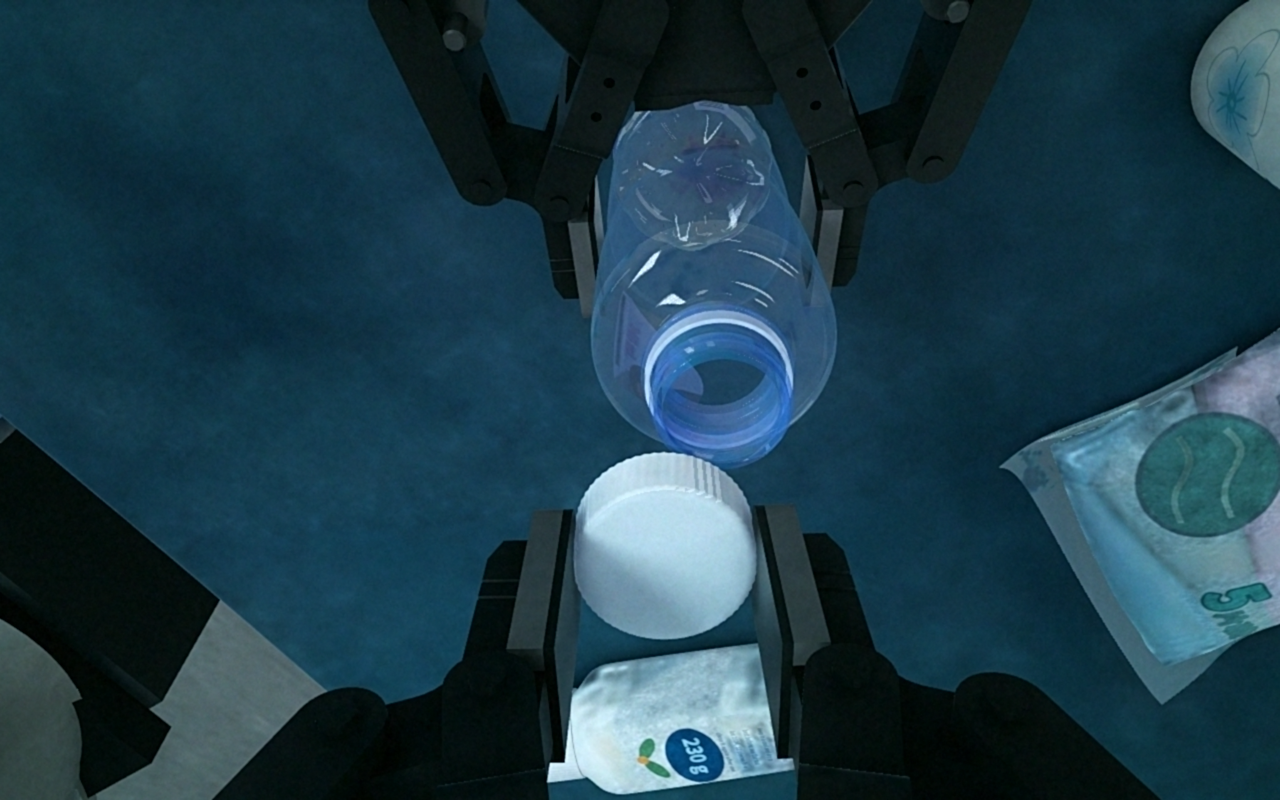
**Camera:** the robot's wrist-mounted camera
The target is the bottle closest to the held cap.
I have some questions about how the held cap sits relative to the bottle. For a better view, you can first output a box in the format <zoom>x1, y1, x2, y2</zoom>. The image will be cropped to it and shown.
<zoom>460, 220, 940, 700</zoom>
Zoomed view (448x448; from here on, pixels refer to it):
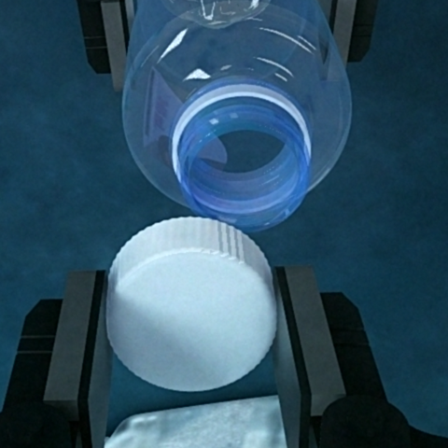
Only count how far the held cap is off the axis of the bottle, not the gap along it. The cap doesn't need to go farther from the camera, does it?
No, it doesn't.
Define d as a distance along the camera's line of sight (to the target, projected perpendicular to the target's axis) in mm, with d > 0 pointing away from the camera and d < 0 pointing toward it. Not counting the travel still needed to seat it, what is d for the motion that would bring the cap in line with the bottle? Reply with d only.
-6
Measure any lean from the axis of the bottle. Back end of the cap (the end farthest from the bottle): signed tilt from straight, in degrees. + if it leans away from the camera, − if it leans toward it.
-4°
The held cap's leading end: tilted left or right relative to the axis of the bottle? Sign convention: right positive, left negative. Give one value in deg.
-1
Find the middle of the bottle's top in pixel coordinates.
x=244, y=180
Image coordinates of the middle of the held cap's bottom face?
x=190, y=289
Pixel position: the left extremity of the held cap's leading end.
x=107, y=295
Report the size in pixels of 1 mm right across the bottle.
4.7
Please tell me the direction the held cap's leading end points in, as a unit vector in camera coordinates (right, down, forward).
[0.00, -0.43, 0.90]
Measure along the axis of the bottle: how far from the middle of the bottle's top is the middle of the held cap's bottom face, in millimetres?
30 mm
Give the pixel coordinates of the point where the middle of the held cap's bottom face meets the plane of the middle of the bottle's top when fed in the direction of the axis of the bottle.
x=188, y=206
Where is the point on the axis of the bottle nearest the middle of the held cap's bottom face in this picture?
x=254, y=260
